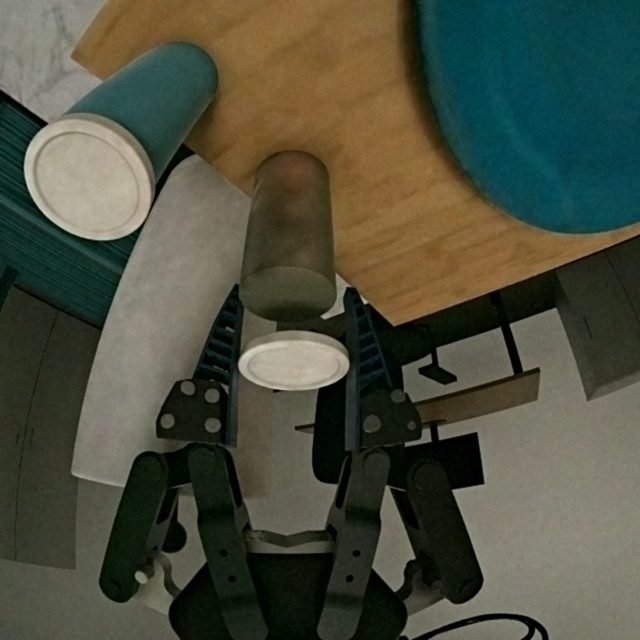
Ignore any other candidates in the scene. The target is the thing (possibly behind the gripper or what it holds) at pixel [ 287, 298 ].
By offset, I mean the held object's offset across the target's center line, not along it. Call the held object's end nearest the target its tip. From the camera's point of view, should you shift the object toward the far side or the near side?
The near side
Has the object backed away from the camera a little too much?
Yes
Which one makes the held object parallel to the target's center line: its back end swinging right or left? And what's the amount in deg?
0°
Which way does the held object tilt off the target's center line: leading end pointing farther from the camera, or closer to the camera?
Farther
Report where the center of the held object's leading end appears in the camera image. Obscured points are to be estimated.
(294, 358)
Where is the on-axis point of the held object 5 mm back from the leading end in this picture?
(293, 370)
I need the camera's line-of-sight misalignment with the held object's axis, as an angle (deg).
62°
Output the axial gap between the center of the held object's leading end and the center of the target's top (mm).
21 mm
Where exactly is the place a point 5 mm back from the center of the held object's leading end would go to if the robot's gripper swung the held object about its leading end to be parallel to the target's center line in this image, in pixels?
(294, 370)
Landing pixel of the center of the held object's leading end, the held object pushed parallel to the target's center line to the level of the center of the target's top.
(294, 312)
